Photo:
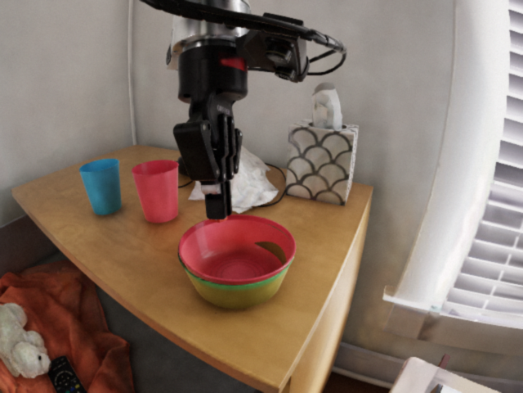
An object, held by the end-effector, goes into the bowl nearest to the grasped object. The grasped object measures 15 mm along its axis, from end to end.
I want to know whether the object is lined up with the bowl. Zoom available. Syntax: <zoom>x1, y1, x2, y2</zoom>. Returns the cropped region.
<zoom>70, 60, 350, 340</zoom>
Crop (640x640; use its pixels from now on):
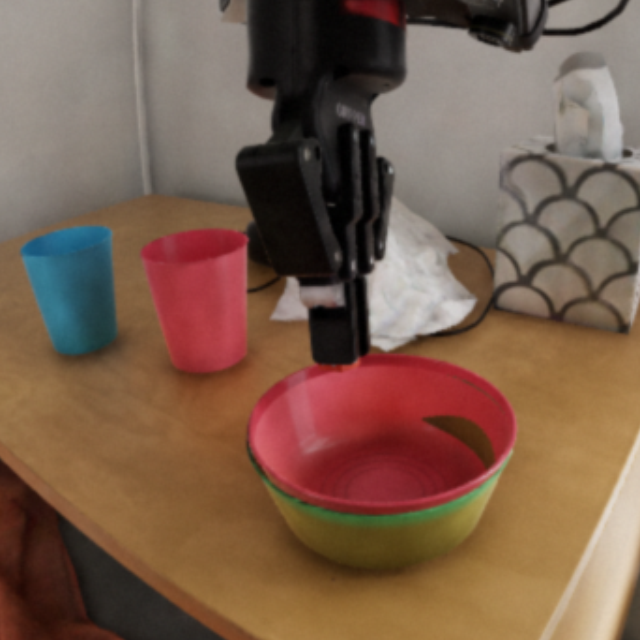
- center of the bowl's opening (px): [381, 417]
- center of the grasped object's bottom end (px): [339, 368]
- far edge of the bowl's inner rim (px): [375, 356]
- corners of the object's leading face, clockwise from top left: [317, 370], [337, 363], [361, 366], [341, 373]
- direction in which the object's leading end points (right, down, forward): [0.05, 0.99, 0.16]
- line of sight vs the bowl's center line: 56°
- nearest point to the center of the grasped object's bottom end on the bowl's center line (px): [381, 396]
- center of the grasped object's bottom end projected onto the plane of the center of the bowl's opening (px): [340, 388]
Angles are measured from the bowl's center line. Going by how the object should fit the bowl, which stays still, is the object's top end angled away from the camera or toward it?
The top end is angled 16 degrees away from the camera.
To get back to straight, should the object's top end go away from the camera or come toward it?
Toward
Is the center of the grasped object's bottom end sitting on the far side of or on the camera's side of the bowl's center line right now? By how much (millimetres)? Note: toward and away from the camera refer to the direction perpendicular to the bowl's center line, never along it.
27 mm to the far side
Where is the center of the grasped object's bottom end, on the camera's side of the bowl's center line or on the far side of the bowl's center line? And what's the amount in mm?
27 mm to the far side
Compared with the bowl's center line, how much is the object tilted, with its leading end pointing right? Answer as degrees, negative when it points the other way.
1
